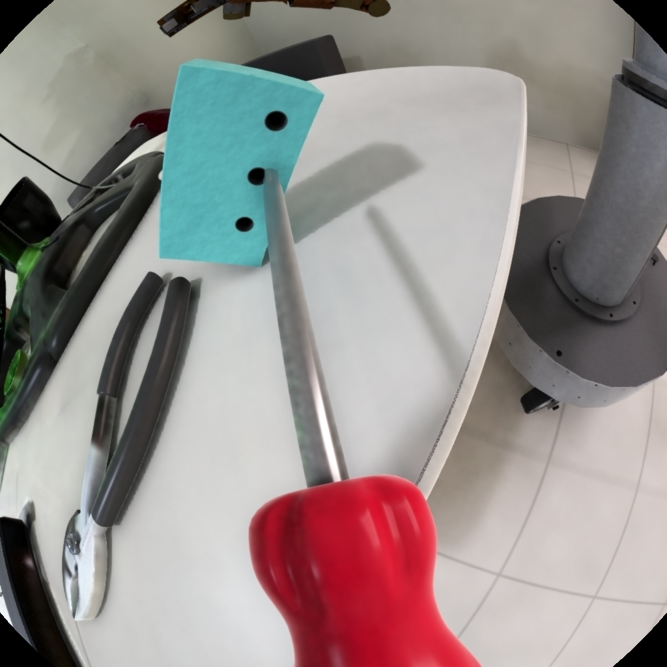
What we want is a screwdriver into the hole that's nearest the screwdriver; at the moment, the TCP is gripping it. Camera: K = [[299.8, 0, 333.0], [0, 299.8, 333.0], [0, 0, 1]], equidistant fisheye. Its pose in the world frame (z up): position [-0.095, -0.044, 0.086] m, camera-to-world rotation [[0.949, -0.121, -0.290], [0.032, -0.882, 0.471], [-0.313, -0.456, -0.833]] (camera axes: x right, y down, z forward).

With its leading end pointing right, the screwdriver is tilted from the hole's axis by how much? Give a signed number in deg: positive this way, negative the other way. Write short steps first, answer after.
Leading end at (269, 169)
50 mm back along its center line: (284, 267)
If it were straight, that would be at (285, 271)
The difference has a component of 0.7 px left
At about 4.88 px/mm, that's 0.7 / 4.88 = 0.1 mm
Its tail end leans asin(0.1 / 50) = 0° that way
Final answer: 0
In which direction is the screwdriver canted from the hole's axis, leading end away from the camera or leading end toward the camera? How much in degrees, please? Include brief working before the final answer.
Leading end at (269, 169)
50 mm back along its center line: (284, 267)
If it were straight, that would be at (285, 271)
The difference has a component of 3.8 px toward the camera
At about 3.5 px/mm, that's 3.8 / 3.5 = 1.1 mm
Its tail end leans asin(1.1 / 50) = 1° that way, so its leading end points away from the camera
Final answer: Away, 1 deg
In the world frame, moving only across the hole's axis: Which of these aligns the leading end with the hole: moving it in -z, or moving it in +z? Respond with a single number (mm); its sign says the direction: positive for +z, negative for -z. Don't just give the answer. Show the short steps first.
Move right ≈ -4.3 mm, along [0.90, 0.25, -0.37]
Move away from the camera ≈ 5.9 mm, along [-0.35, -0.10, -0.93]
z: -4.3 × -0.37 + 5.9 × -0.93 = -3.9 mm
Final answer: -3.9
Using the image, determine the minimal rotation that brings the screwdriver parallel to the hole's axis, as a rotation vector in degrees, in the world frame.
[1, 0, 0]
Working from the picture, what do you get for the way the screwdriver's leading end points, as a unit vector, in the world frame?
[-0.27, 0.96, -0.02]
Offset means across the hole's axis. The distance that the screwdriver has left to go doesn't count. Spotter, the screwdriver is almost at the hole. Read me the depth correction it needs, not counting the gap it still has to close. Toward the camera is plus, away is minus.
-5.9 mm
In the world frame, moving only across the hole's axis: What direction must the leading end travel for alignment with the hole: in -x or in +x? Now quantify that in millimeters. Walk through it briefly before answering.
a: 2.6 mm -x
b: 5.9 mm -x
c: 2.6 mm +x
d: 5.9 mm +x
Move right ≈ -4.3 mm, along [0.90, 0.25, -0.37]
Move away from the camera ≈ 5.9 mm, along [-0.35, -0.10, -0.93]
x: -4.3 × 0.9 + 5.9 × -0.35 = -5.9 mm
Final answer: b
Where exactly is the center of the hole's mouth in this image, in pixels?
(257, 176)
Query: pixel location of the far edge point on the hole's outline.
(258, 184)
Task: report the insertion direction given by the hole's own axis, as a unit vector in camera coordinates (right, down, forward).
[-0.22, -0.82, 0.53]
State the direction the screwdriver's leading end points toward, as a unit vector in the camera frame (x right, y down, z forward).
[-0.22, -0.81, 0.55]
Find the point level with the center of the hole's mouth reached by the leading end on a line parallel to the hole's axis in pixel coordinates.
(268, 160)
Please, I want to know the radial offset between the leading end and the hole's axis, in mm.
7.3 mm
